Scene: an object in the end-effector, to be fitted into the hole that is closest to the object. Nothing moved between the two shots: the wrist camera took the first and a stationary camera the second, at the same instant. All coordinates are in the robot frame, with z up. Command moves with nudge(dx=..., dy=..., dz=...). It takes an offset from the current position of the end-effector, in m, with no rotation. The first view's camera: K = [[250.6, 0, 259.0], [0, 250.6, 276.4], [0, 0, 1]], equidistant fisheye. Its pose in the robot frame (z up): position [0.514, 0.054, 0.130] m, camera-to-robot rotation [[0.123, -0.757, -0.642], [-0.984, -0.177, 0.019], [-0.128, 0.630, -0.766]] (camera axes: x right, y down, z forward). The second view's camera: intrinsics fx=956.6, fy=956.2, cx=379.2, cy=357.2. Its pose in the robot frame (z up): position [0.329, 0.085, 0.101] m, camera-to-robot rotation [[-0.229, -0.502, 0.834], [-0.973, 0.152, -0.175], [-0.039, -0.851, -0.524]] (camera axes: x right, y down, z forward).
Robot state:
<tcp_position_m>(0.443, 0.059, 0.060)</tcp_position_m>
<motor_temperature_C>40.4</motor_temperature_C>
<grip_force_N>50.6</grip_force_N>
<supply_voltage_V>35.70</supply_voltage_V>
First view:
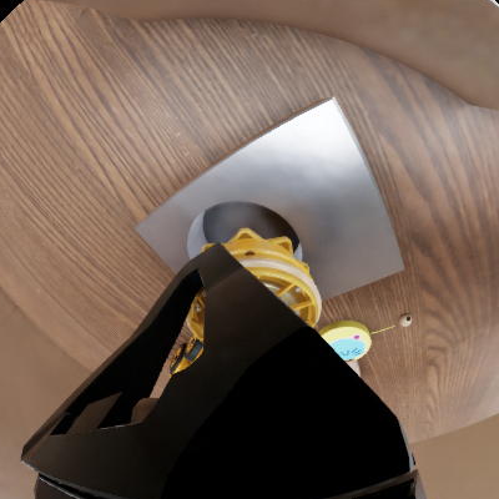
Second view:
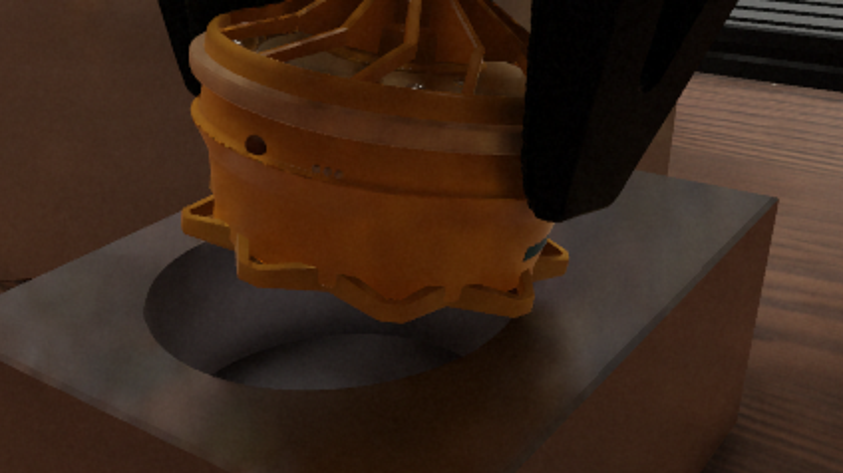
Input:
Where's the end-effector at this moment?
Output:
(0.443, 0.059, 0.060)
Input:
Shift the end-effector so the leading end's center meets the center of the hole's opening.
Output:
nudge(dx=0.005, dy=0.005, dz=-0.009)
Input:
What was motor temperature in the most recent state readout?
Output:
40.4 C
